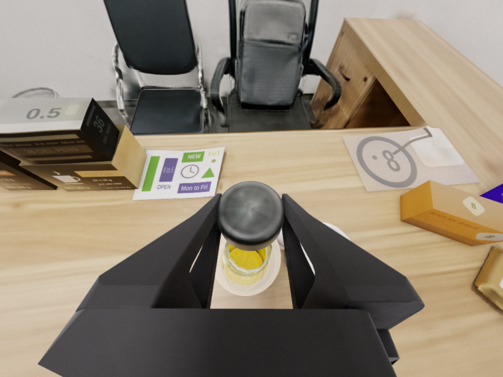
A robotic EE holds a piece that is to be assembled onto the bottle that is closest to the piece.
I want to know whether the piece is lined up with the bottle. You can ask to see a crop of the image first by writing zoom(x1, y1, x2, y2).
zoom(180, 170, 310, 300)
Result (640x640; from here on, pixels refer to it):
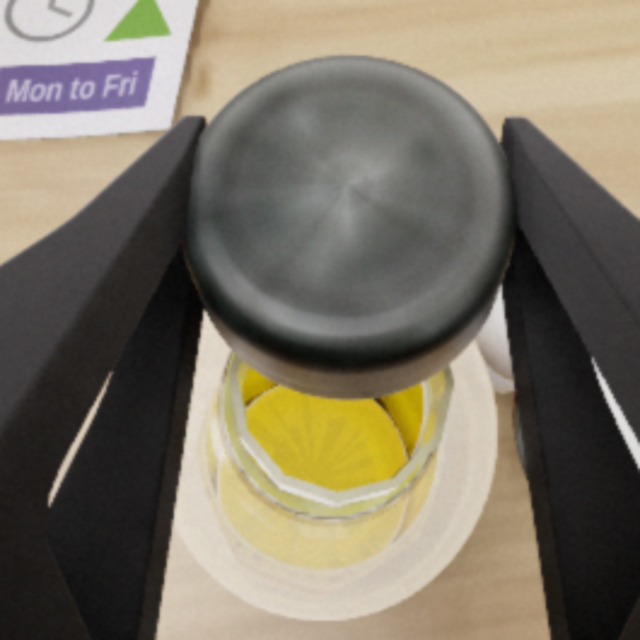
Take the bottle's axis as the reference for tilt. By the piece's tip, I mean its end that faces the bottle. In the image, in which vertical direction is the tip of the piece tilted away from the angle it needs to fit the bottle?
Down
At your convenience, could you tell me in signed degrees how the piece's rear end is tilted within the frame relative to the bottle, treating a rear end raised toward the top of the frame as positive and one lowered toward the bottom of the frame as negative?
+4°
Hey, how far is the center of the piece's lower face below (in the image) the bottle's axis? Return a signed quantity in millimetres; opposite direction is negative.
-13
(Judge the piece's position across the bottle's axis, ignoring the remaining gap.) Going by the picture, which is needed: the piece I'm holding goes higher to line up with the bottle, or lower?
lower
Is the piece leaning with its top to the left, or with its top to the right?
Top to the left
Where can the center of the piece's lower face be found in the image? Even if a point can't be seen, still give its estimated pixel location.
(348, 242)
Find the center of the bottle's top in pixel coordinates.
(341, 377)
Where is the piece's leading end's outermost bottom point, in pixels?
(348, 401)
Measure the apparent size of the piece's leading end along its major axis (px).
308 px
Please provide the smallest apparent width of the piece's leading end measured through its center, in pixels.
290 px
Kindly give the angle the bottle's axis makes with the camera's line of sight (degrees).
10°
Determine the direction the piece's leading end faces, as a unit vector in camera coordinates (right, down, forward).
[0.01, 0.52, 0.85]
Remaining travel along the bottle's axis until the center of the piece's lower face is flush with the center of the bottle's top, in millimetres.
Hard to tell when looking along the axis: probably 27 to 43 mm. A side view would settle it.
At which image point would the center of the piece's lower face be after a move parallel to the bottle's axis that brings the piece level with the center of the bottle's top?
(338, 298)
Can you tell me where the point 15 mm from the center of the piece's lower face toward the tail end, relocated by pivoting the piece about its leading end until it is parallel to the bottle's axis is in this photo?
(355, 203)
